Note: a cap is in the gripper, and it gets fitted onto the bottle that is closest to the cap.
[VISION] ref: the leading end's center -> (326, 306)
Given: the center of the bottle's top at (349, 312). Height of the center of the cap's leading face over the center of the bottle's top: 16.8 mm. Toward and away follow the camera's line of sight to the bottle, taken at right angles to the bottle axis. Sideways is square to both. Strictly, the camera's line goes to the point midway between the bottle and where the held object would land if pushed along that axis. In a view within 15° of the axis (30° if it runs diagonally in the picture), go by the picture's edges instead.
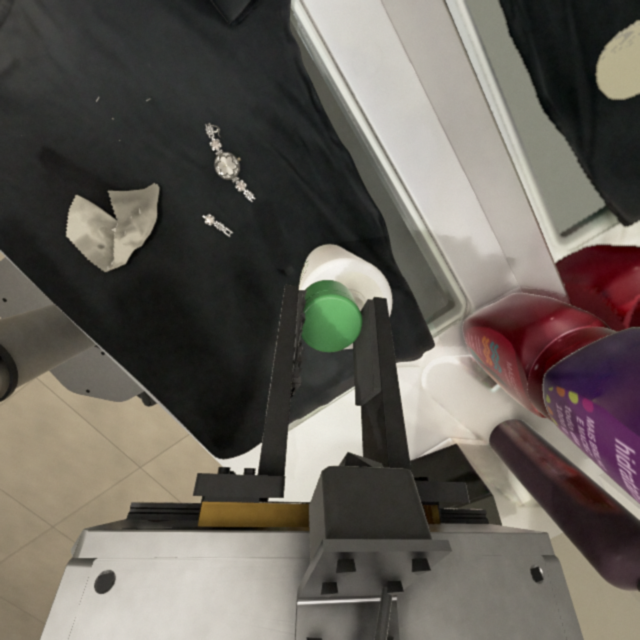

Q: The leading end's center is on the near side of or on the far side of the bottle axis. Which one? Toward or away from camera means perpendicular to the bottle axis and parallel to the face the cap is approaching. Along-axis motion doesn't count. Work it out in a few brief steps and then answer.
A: Leading end at (326, 306), bottle at (349, 312)
Gap along the axis ≈ 16.8 mm
Pushed straight on, it lands at (324, 299)
Its miss has a component of 22.1 px to the near side
Scale that way ≈ 1.52 px/mm
Offset = 22.1 / 1.52 = 14.5 mm
So: near side
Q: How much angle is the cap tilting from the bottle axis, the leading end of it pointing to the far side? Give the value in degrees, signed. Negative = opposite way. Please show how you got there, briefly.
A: If it were straight, the cap would be seen about 15° from end-on
It's seen about 23° from end-on
Its tail end leans 23 - 15 = 8° to the far side, so its leading end points to the near side
So: -8
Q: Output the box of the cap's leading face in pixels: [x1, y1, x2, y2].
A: [298, 279, 353, 331]
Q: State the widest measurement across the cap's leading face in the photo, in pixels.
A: 56 px
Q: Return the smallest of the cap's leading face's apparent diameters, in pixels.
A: 51 px
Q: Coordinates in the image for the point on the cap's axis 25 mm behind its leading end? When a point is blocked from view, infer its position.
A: (330, 325)
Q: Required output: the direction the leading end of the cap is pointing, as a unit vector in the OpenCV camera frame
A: [-0.07, -0.42, 0.90]
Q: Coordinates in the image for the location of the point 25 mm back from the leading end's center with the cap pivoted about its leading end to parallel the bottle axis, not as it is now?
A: (329, 318)
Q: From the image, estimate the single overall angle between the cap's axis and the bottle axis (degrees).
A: 8°
